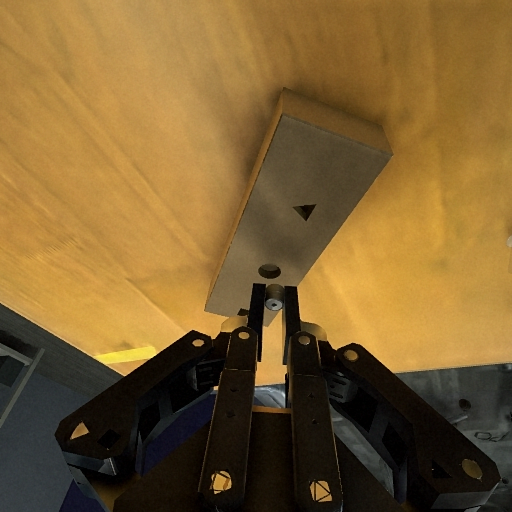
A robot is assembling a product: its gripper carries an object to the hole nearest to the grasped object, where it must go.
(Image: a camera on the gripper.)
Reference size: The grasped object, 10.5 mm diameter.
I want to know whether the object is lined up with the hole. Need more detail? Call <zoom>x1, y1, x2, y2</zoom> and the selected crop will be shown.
<zoom>220, 230, 320, 330</zoom>
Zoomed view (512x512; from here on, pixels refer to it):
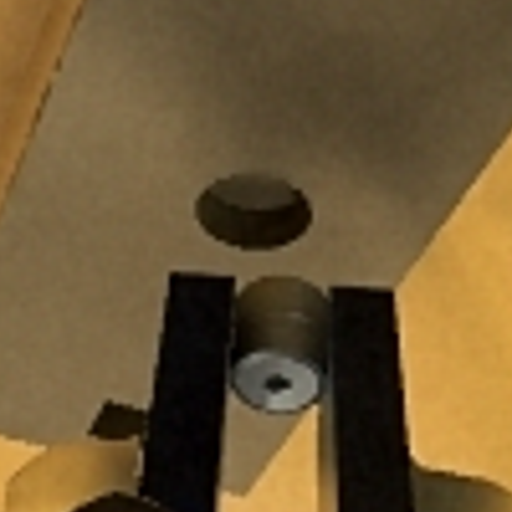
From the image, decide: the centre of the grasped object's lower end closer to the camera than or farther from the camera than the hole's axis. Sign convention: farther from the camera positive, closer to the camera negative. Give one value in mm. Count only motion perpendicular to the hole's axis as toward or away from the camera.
-6.4
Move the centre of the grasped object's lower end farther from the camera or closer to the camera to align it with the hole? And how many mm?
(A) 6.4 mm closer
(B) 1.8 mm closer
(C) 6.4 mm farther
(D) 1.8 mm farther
C
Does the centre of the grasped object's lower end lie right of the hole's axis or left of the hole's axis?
Right
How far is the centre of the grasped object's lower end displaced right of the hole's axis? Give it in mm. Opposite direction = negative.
3.9
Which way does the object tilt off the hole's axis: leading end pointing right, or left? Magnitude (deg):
Right, 0.4°
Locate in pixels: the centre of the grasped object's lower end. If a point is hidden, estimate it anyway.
(282, 307)
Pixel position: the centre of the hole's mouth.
(253, 213)
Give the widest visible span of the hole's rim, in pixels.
117 px
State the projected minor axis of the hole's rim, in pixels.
75 px
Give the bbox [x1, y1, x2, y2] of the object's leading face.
[233, 273, 331, 339]
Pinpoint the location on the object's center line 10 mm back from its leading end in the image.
(278, 378)
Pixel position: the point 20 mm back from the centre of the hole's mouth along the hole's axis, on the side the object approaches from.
(243, 351)
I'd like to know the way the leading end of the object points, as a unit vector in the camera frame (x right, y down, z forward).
[0.09, -0.66, 0.75]
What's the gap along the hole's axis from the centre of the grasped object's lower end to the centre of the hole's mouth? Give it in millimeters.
18.4 mm
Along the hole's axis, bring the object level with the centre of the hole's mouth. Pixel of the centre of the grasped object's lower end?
(289, 180)
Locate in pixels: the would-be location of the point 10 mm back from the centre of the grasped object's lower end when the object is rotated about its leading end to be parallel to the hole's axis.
(278, 384)
